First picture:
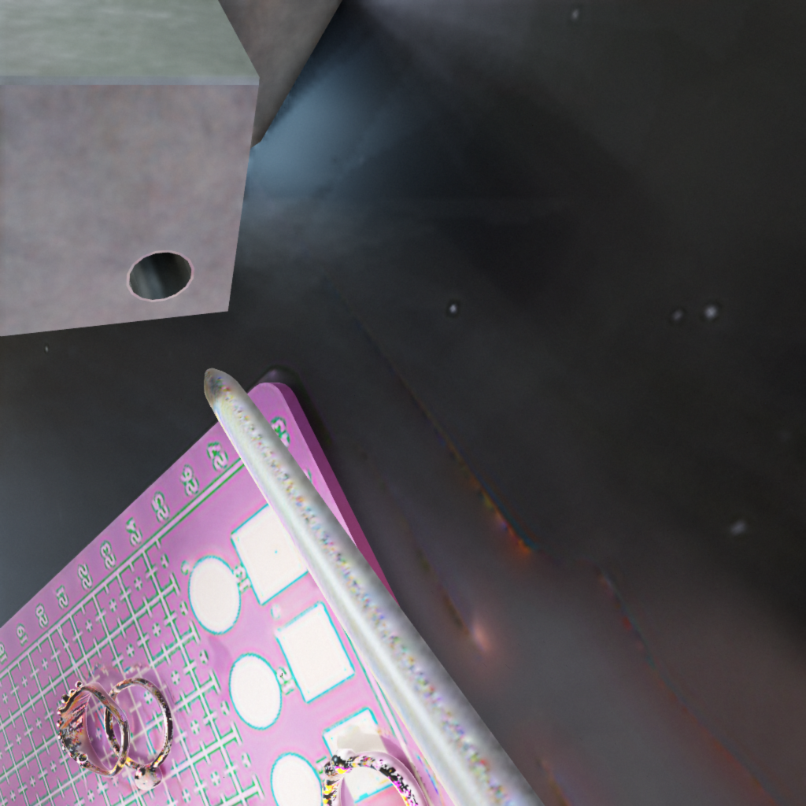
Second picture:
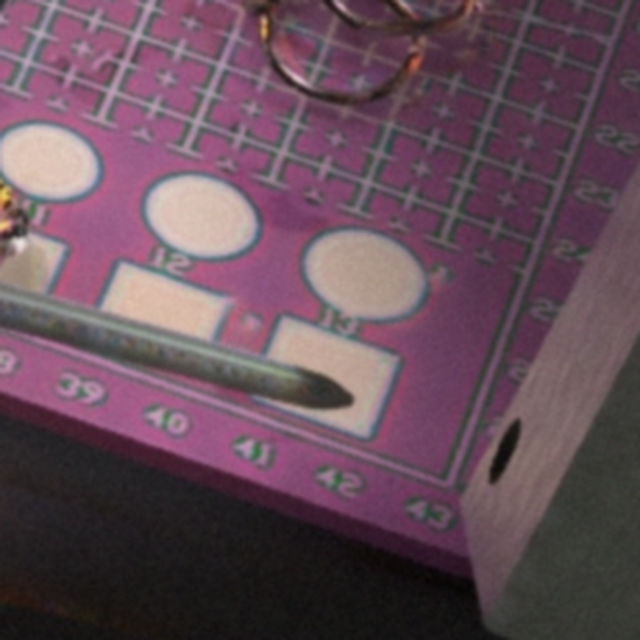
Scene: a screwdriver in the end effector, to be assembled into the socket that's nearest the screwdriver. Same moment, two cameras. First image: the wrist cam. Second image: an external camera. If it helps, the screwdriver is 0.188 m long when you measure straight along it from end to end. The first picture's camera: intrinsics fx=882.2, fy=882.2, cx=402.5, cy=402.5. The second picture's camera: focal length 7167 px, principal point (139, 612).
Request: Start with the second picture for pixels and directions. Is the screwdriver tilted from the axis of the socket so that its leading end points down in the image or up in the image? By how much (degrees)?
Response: up, 7 deg

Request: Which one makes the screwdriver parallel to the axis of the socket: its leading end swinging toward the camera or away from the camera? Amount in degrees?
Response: toward, 17 deg
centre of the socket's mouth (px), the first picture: (160, 276)
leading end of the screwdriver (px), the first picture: (209, 371)
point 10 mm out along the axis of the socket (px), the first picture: (181, 336)
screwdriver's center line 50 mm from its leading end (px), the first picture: (431, 728)
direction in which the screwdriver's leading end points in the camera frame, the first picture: [-0.46, -0.51, 0.72]
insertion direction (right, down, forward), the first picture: [-0.39, -0.75, 0.53]
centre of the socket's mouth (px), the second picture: (505, 451)
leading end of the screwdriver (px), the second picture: (353, 401)
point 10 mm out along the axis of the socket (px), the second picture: (415, 411)
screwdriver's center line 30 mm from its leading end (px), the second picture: (93, 326)
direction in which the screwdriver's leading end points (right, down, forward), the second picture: [0.86, 0.23, 0.46]
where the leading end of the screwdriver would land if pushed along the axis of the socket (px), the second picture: (498, 465)
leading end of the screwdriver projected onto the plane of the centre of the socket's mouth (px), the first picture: (173, 271)
